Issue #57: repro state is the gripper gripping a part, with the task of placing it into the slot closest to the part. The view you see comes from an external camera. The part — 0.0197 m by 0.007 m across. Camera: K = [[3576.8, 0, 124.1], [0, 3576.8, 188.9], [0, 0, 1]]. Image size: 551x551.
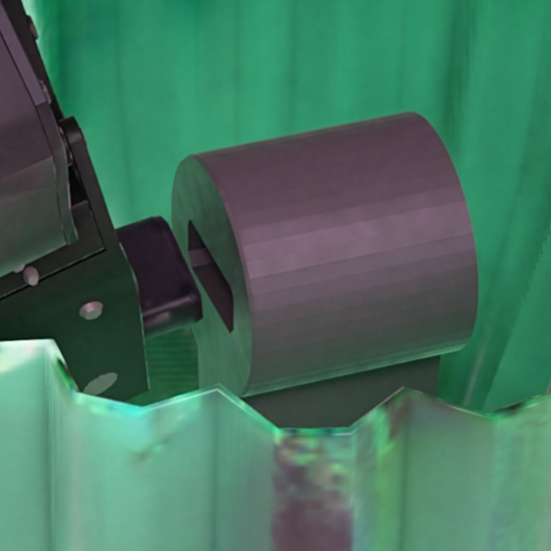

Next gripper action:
Swing the part's back end 6 degrees toward the top of the picture and 5 degrees nearer to the camera, pivoting on its leading end. Roll it 13 degrees anticlockwise, as seen from its back end. Shift the part 2.5 mm toward the bottom of the picture and 3.8 mm nearer to the camera. Then slide it straight in.
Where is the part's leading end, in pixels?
[186, 265]
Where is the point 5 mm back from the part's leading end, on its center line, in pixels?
[156, 275]
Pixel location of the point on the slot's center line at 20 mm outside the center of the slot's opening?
[90, 301]
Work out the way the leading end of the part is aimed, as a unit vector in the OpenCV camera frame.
[0.94, -0.30, 0.17]
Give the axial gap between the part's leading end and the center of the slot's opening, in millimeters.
2.5 mm
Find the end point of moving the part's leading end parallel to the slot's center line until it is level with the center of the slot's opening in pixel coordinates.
[201, 262]
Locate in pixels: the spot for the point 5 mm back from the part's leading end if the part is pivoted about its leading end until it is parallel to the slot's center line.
[156, 272]
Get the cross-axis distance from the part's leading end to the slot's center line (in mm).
4.5 mm
